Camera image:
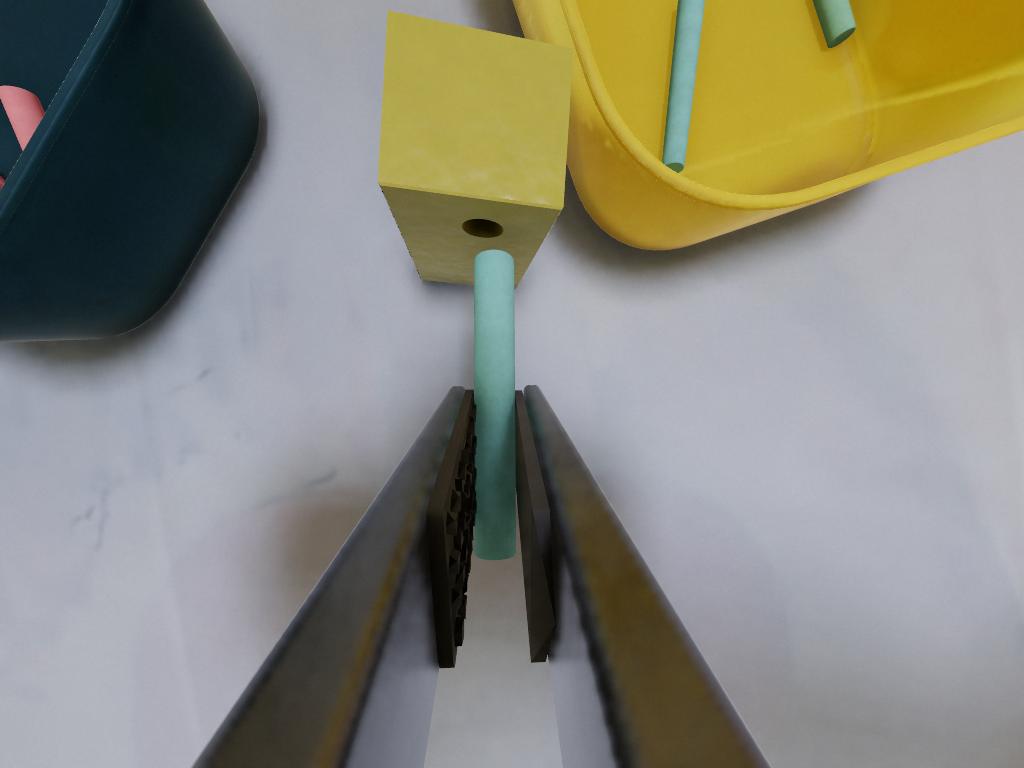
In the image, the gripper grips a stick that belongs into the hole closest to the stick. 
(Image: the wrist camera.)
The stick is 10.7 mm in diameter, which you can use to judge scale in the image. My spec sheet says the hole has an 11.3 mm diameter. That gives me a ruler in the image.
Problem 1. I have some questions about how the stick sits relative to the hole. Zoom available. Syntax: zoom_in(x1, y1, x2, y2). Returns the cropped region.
zoom_in(350, 160, 620, 430)
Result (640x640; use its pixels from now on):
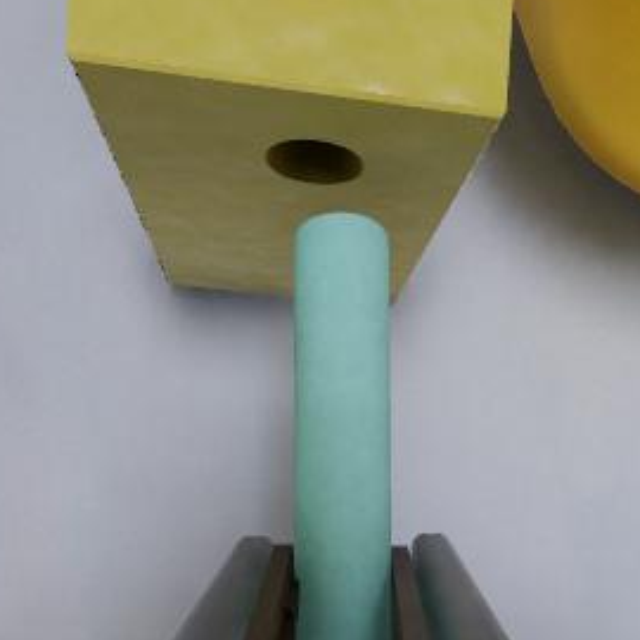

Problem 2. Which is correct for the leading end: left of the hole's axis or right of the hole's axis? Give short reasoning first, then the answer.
Leading end at (341, 238), hole at (314, 163)
Gap along the axis ≈ 9.0 mm
Pushed straight in, it lands at (346, 159)
Its miss has a component of 31.5 px right
Scale that way ≈ 8.79 px/mm
Offset = 31.5 / 8.79 = 3.6 mm
Answer: Right

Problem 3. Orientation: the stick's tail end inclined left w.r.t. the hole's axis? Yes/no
No

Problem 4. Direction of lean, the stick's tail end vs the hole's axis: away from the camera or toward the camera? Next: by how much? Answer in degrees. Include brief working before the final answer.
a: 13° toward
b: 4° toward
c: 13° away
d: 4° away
If it were straight, the stick would be seen about 71° from end-on
It's seen about 58° from end-on
Its tail end leans 71 - 58 = 13° toward the camera, so its leading end points away from the camera
Answer: a

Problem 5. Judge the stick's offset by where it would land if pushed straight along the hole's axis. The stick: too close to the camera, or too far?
Too close

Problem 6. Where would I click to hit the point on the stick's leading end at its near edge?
(343, 210)

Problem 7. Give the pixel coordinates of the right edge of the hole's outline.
(363, 168)

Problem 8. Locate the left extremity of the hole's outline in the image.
(264, 158)

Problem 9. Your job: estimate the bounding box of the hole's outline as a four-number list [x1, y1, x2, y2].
[265, 139, 364, 184]

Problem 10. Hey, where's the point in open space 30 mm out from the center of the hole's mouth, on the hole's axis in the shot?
(298, 423)

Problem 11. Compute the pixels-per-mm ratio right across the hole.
8.7

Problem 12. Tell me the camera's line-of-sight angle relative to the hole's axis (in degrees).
66°

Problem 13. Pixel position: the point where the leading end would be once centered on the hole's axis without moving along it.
(309, 241)
